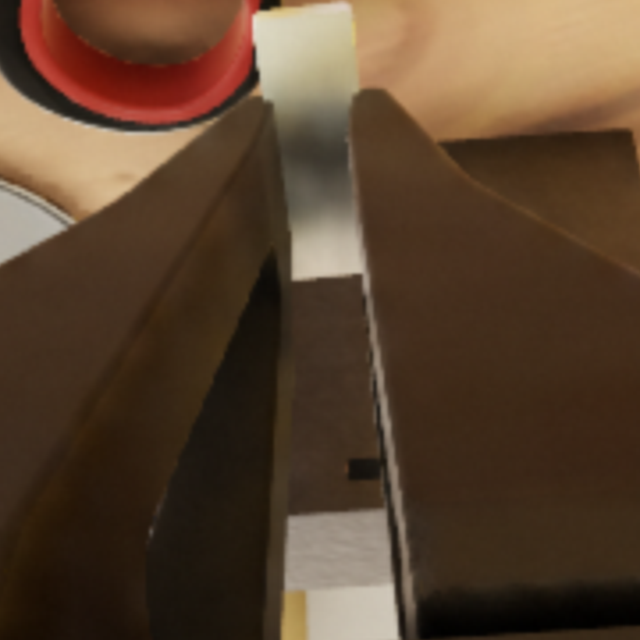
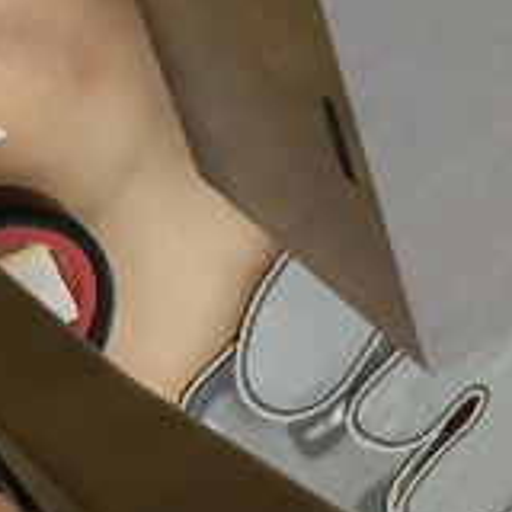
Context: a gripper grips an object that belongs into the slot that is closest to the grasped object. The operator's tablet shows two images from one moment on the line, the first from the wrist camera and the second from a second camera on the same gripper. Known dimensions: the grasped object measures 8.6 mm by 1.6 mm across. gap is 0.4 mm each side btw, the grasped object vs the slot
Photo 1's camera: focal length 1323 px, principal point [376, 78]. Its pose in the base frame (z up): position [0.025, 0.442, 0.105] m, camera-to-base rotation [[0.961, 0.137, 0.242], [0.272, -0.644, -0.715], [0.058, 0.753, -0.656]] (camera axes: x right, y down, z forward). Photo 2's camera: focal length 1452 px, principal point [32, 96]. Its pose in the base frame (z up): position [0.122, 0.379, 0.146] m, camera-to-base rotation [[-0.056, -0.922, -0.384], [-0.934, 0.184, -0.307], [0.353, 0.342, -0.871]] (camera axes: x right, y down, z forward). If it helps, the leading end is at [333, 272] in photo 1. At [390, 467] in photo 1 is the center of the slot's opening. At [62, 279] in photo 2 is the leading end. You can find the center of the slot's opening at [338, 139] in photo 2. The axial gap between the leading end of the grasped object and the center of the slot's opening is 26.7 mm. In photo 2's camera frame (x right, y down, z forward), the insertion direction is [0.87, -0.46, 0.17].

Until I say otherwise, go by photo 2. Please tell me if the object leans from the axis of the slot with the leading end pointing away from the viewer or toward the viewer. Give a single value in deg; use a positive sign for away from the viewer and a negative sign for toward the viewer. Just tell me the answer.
-12

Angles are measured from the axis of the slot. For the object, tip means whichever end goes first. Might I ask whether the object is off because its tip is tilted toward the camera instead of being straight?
Yes

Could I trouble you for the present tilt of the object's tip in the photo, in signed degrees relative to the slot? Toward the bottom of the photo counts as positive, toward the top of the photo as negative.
+6°

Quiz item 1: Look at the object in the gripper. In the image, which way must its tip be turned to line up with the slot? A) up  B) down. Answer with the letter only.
A

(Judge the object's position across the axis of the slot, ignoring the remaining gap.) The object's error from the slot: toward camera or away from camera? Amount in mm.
Away from camera, 8.8 mm.

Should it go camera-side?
Yes.
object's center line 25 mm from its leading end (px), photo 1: [305, 57]
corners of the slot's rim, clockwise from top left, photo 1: [346, 459], [433, 453], [435, 475], [347, 481]
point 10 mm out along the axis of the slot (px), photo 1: [388, 424]
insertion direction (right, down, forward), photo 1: [0.03, 0.66, 0.75]
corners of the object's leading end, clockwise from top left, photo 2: [44, 239], [77, 308], [80, 318], [47, 249]
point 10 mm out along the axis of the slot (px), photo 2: [243, 191]
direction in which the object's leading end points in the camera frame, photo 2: [0.92, -0.39, -0.05]
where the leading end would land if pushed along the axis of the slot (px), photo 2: [305, 145]
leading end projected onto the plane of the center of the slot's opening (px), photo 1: [347, 403]

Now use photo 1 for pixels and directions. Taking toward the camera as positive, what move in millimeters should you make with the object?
7.9 mm

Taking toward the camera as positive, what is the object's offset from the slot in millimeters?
-7.9 mm
